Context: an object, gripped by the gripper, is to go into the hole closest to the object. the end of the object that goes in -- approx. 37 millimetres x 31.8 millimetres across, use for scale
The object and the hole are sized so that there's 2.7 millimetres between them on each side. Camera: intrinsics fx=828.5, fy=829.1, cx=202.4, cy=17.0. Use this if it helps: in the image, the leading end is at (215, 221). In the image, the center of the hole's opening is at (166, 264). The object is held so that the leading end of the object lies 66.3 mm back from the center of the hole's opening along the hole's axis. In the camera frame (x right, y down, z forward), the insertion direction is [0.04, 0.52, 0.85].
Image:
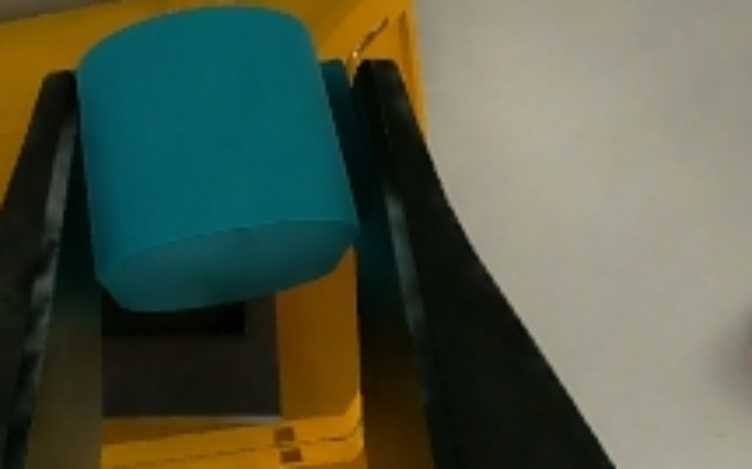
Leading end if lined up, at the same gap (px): (141, 180)

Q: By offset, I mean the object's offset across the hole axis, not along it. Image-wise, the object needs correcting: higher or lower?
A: Higher
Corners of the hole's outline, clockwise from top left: (94, 201), (240, 198), (245, 334), (86, 337)

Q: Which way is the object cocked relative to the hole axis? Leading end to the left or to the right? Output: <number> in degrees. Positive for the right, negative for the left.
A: -1

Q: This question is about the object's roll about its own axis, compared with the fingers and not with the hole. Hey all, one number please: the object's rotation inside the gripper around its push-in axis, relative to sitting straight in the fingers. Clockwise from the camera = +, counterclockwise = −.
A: -9°

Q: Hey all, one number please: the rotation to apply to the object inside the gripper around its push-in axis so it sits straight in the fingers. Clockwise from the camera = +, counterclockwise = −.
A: 9°
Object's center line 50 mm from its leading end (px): (210, 144)
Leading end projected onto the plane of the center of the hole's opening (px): (222, 297)
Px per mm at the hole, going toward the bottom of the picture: 3.6

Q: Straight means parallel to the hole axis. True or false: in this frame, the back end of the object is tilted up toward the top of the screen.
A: False

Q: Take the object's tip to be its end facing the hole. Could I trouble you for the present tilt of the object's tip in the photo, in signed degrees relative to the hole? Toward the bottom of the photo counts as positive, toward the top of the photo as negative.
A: -5°

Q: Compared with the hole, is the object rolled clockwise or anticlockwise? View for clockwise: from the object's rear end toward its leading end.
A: Anticlockwise

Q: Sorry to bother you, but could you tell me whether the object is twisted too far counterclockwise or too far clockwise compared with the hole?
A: Counterclockwise
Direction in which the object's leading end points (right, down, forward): [0.03, 0.45, 0.89]
